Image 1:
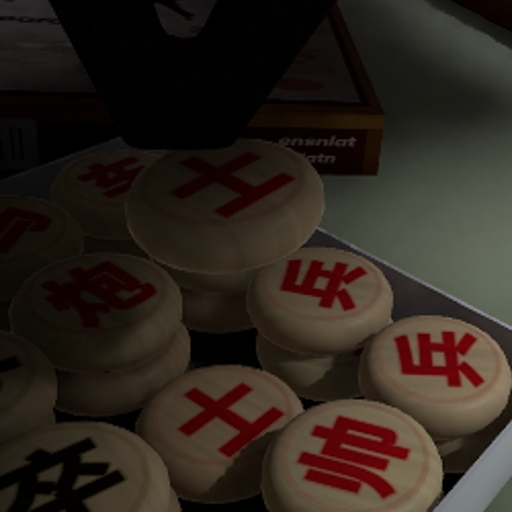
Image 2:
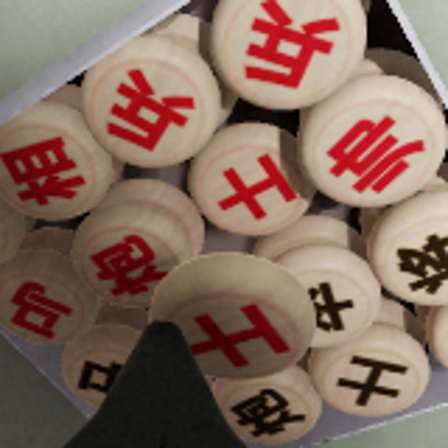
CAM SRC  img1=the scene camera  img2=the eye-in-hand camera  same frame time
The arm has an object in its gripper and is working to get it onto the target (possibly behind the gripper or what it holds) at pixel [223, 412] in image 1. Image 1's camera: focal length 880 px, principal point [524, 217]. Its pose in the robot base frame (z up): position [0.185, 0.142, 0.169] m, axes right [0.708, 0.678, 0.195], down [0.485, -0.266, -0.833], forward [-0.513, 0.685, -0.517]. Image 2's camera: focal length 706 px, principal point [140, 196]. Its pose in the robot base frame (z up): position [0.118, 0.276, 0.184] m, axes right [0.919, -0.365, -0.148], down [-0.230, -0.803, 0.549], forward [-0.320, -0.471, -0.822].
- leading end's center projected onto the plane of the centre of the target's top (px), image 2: [239, 187]
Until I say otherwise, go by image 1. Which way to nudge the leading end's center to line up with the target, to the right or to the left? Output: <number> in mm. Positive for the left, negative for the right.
0.3
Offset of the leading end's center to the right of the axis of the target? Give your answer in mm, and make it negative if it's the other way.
0.3
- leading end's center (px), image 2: [232, 300]
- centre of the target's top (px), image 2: [251, 191]
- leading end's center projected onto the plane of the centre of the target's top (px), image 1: [226, 401]
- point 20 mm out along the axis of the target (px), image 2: [249, 249]
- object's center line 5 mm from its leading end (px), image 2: [231, 323]
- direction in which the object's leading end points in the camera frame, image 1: [-0.08, 0.81, 0.58]
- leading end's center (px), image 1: [231, 225]
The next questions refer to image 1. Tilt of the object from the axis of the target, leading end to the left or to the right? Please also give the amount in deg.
right, 7°
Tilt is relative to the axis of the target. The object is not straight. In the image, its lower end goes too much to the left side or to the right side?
right
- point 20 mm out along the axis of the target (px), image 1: [226, 317]
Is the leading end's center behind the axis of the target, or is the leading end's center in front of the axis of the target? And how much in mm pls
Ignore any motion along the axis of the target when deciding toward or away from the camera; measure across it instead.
behind, 2.6 mm
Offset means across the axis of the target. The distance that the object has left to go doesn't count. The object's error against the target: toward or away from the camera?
Away
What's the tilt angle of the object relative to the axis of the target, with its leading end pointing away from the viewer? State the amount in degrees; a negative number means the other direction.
2
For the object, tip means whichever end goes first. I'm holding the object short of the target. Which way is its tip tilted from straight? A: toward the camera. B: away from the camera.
B
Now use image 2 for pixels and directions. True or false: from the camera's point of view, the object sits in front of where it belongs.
True
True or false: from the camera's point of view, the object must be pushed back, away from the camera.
True
